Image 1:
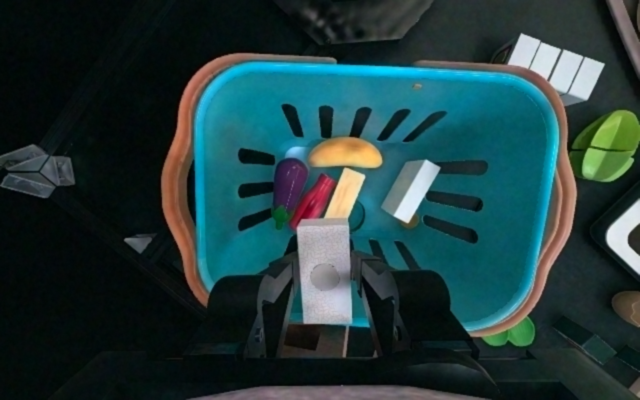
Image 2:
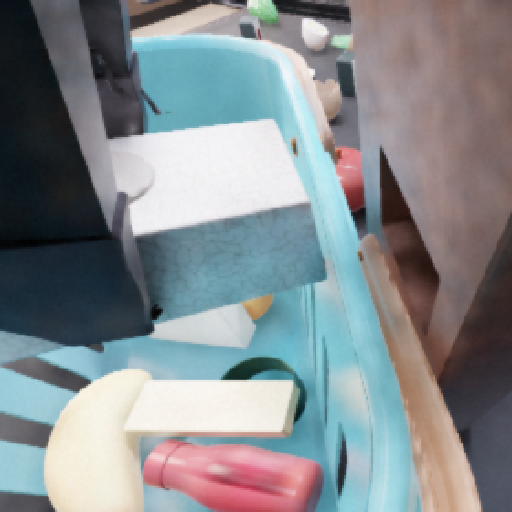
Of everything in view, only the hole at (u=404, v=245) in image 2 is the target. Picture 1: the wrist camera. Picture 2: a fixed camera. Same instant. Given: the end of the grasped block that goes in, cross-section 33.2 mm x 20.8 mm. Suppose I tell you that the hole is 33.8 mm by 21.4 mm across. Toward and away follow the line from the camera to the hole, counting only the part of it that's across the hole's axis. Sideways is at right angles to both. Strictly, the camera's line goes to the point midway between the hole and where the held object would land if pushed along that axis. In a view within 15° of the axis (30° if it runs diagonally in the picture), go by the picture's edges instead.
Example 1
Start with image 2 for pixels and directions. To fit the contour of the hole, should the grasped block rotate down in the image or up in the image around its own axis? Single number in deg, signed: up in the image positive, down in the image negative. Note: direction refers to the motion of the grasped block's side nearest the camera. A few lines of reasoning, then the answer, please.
Across its leading end, its midline runs from [290, 154] to [311, 236]
Matched to the hole, that would run from [292, 157] to [309, 233]
So it's rolled about 7° up in the image
So: -7

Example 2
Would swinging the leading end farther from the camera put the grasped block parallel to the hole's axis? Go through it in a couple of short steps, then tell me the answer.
Leading end at [302, 200]
30 mm back along its center line: [158, 227]
If it were straight, that would be at [161, 225]
The difference has a component of 4.5 px closer to the camera
At about 1.98 px/mm, that's 4.5 / 1.98 = 2.3 mm
Its rear end leans asin(2.3 / 30) = 4° that way, so its leading end points farther from the camera
So: no

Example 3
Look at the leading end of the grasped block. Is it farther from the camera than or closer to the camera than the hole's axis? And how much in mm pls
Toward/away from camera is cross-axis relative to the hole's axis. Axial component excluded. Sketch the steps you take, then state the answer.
Image 2: leading end at [302, 200], hole at [404, 245]
Image 1: leading end at [328, 314], hole at [296, 335]
Let g be the gap along the axis, d the offset away from image 2's camera, and s the offset downward in image 2
s ≈ -13.0 mm
In image 2 it looks 21.1 mm out along the axis: 0.97 g + 0.24 d + 0.02 s = 21.1
In image 1 it looks 22.6 mm across the axis (right is positive): 0.88 d - 0.47 s = 22.6
Solving: g = 17.4 mm, d = 18.7 mm
So: farther, 18.7 mm

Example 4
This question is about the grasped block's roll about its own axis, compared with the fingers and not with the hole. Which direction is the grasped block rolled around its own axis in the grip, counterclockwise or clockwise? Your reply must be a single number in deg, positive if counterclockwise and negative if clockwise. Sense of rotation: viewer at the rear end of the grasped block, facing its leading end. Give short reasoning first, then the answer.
Across its leading end, its midline runs from [290, 154] to [311, 236]
Square in the fingers, that would run from [289, 152] to [311, 238]
So it's rolled about 3° clockwise
So: -3

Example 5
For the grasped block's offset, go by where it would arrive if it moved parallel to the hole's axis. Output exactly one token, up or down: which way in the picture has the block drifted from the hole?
up

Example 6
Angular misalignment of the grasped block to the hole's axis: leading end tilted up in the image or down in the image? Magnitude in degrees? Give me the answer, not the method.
up, 1 degree
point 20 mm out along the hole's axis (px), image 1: [296, 309]
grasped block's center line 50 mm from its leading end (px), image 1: [324, 247]
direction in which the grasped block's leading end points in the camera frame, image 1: [0.05, 0.99, 0.15]
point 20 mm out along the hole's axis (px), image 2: [306, 266]
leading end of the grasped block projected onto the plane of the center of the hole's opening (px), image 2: [374, 187]
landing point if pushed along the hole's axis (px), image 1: [327, 336]

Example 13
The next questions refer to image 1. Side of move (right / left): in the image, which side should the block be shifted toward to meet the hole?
Left

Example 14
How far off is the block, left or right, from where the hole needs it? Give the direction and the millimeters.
22.7 mm right

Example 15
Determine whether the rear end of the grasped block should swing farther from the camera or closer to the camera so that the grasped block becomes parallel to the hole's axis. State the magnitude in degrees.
farther, 1 degree
